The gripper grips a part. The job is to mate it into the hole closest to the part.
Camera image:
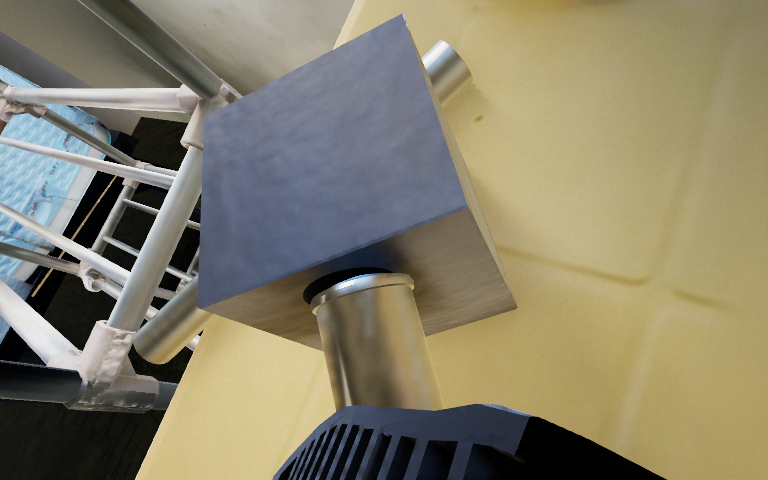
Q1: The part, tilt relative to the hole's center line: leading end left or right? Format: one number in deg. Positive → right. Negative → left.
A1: -4
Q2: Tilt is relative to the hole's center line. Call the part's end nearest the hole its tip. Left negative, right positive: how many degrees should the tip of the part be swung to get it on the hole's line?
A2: 4°
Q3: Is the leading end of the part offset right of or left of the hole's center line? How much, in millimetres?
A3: 1.8 mm right
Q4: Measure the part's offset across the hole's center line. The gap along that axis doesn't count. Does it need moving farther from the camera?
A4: Yes.
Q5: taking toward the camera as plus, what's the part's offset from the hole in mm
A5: +9.5 mm
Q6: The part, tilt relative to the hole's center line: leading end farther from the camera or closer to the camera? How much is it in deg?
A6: 11° closer
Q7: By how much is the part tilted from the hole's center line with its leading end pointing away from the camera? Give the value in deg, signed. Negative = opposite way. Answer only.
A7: -11
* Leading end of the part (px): [358, 279]
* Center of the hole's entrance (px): [352, 290]
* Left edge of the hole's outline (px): [303, 298]
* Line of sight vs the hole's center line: 67°
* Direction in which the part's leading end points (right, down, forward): [-0.25, -0.92, 0.31]
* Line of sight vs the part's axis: 76°
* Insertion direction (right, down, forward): [-0.18, -0.85, 0.49]
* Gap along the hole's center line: 1.7 mm
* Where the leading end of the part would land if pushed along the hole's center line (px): [357, 272]
